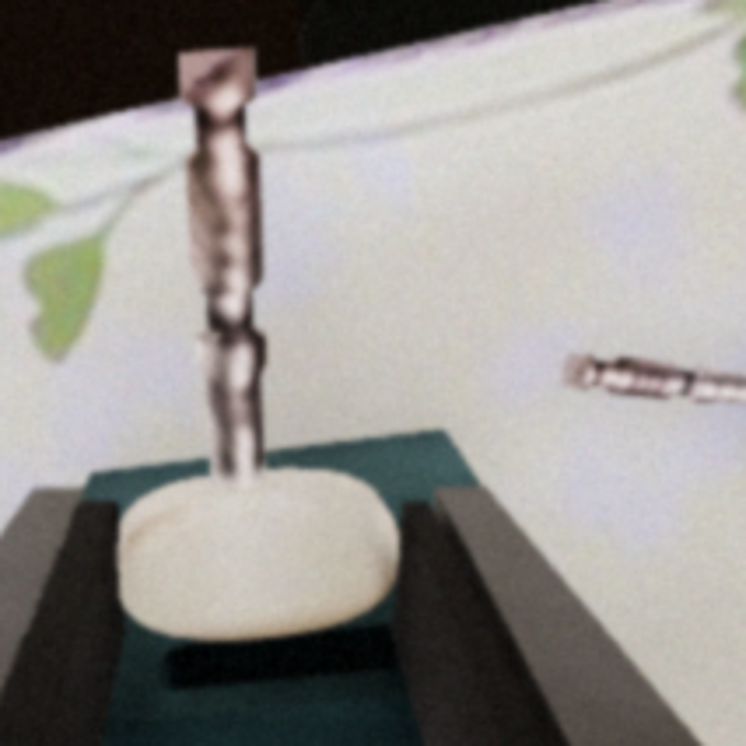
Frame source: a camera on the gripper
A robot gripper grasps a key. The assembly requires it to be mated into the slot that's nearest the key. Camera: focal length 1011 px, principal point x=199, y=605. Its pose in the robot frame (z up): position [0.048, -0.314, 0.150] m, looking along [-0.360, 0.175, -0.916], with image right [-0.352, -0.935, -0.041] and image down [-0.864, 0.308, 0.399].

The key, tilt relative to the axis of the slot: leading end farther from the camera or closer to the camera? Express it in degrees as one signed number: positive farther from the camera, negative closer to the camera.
5
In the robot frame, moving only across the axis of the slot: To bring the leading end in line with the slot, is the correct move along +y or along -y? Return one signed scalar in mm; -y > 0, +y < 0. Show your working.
Move right ≈ 3.5 mm, along [-0.22, -0.98, -0.02]
Move farther from the camera ≈ -0.7 mm, along [0.00, 0.02, -1.00]
y: 3.5 × -0.98 + -0.7 × 0.02 = -3.4 mm
Final answer: 3.4
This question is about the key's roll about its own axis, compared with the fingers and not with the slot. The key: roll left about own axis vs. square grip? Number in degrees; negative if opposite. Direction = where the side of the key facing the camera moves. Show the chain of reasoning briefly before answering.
Across its leading end, its midline runs from x=161, y=635 to x=359, y=615
Square in the fingers, that would run from x=161, y=630 to x=360, y=620
So it's rolled about 6° right
Final answer: -6
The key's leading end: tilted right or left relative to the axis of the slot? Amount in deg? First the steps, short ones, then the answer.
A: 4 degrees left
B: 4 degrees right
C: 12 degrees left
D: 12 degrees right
Leading end at x=260, y=625
30 mm back along its center line: x=241, y=267
If it were straight, that would be at x=213, y=265
The difference has a component of 27.8 px right
At about 13.56 px/mm, that's 27.8 / 13.56 = 2.1 mm
Its back end leans asin(2.1 / 30) = 4° that way, so its leading end points left
Final answer: A
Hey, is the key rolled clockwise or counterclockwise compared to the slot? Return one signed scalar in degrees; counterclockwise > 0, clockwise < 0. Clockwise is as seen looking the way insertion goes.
7
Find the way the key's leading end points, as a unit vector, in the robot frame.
[-0.96, 0.28, -0.09]
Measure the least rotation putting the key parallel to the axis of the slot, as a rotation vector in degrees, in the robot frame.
[1, 5, 4]
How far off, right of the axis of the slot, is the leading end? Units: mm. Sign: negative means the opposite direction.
-3.5
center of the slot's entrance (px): x=305, y=654
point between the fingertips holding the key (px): x=257, y=567
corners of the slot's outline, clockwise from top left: x=164, y=647, x=446, y=618, x=464, y=661, x=155, y=692
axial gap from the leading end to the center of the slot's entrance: 2.9 mm
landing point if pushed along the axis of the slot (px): x=264, y=655
